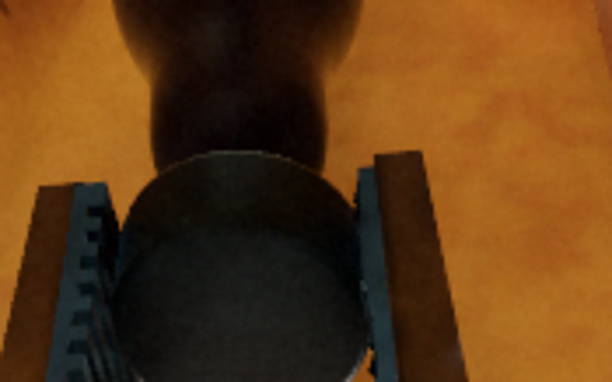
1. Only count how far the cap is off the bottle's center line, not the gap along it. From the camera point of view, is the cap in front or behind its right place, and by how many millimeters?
In front, 4 mm
